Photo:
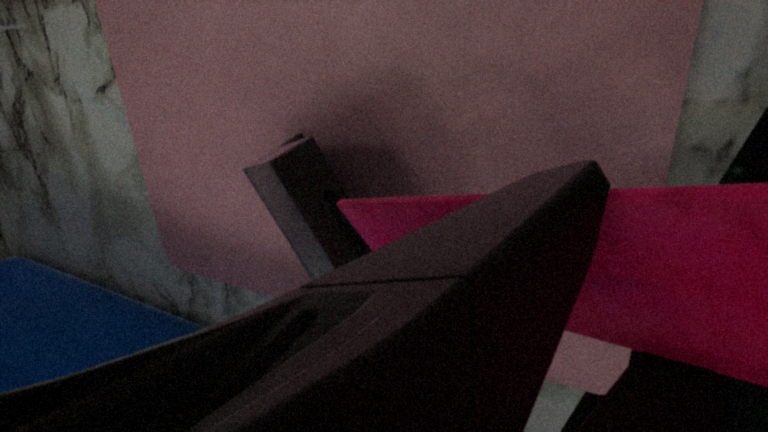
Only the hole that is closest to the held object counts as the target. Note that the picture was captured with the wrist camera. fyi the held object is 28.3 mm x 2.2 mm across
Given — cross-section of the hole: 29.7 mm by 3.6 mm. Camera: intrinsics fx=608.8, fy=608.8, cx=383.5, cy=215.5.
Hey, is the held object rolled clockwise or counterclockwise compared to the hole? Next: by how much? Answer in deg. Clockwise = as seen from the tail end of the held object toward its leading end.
counterclockwise, 8 deg

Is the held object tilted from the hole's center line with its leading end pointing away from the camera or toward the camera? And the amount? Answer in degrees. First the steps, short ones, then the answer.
If it were straight, the held object would be seen about 22° from end-on
It's seen about 22° from end-on
Its tail end leans 22 - 22 = 0°
Answer: 0 deg

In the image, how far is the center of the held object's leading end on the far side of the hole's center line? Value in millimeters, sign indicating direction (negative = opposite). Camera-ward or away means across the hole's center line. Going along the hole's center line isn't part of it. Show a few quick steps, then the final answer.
Leading end at (370, 242), hole at (350, 232)
Gap along the axis ≈ 24.4 mm
Pushed straight in, it lands at (340, 237)
Its miss has a component of 9.3 px toward the camera
Scale that way ≈ 3.14 px/mm
Offset = 9.3 / 3.14 = 3.0 mm
Answer: -3.0

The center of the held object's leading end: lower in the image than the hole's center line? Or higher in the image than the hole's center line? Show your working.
Leading end at (370, 242), hole at (350, 232)
Gap along the axis ≈ 24.4 mm
Pushed straight in, it lands at (340, 237)
Its miss has a component of 5.9 px down in the image
Scale that way ≈ 3.32 px/mm
Offset = 5.9 / 3.32 = 1.8 mm
Answer: lower

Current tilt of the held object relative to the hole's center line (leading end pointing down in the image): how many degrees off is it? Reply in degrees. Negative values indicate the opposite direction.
1
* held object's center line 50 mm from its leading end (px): (468, 256)
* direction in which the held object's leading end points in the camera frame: [-0.39, -0.01, 0.92]
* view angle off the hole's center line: 20 deg
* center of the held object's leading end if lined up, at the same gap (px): (381, 237)
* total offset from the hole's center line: 3.4 mm
